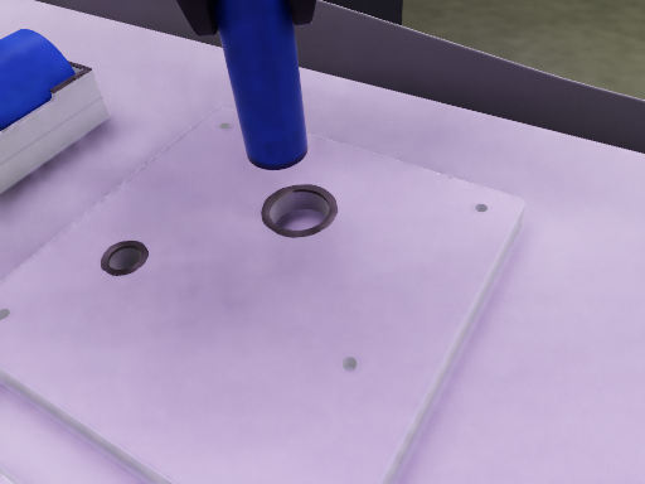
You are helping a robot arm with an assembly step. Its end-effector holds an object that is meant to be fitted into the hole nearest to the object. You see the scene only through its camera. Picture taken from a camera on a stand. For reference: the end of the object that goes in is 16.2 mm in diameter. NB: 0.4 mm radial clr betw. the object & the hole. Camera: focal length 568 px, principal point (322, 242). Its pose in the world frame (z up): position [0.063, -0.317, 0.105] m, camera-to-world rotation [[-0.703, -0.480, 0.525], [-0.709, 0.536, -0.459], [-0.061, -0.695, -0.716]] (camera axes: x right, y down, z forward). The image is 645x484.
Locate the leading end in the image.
(277, 150)

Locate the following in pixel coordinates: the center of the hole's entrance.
(299, 209)

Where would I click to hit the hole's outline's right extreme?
(329, 205)

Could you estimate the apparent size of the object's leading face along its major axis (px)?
62

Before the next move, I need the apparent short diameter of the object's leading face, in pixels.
40

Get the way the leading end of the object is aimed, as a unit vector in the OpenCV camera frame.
[0.07, 0.64, 0.76]

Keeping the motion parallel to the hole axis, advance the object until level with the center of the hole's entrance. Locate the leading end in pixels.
(285, 206)

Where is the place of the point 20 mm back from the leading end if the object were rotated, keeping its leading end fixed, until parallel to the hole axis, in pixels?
(267, 82)

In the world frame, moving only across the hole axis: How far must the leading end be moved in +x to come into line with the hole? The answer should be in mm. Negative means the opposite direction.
-3.8

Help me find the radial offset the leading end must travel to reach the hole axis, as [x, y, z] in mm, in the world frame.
[-3.8, -1.8, 0.0]

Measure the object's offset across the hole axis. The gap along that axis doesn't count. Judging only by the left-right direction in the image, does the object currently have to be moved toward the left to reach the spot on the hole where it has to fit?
No

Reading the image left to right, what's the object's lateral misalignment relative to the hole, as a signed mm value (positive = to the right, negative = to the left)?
-3.8 mm

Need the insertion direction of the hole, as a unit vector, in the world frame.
[0.00, 0.00, -1.00]

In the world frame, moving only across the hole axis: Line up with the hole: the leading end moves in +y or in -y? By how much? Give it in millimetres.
1.8 mm -y

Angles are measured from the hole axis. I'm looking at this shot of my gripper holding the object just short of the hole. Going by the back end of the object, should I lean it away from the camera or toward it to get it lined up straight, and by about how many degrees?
Away from the camera, 4°

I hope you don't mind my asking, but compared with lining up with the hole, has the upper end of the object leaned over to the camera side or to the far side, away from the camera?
Camera side

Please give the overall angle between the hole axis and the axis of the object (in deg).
4
